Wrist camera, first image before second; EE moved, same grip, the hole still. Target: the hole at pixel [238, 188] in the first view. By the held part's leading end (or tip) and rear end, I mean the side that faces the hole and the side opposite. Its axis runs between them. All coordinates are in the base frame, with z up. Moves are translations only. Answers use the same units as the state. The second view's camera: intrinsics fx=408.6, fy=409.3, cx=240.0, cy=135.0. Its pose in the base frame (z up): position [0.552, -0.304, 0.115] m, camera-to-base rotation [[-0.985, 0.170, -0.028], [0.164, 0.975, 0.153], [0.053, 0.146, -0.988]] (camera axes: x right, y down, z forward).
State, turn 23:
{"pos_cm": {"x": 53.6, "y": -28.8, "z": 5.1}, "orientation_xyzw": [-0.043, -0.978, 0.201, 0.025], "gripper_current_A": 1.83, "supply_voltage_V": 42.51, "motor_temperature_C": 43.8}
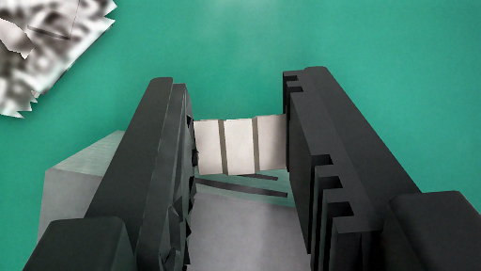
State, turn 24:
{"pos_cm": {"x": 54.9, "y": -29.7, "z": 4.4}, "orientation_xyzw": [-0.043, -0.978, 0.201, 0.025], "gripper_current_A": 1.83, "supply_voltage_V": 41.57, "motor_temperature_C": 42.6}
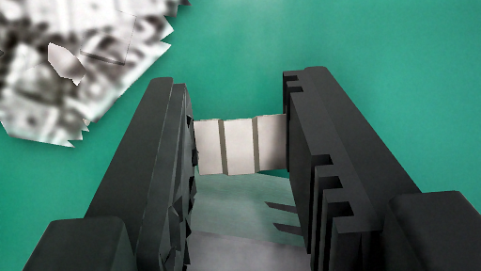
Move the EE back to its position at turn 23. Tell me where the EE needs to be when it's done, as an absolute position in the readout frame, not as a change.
{"x": 53.6, "y": -28.8, "z": 5.1}
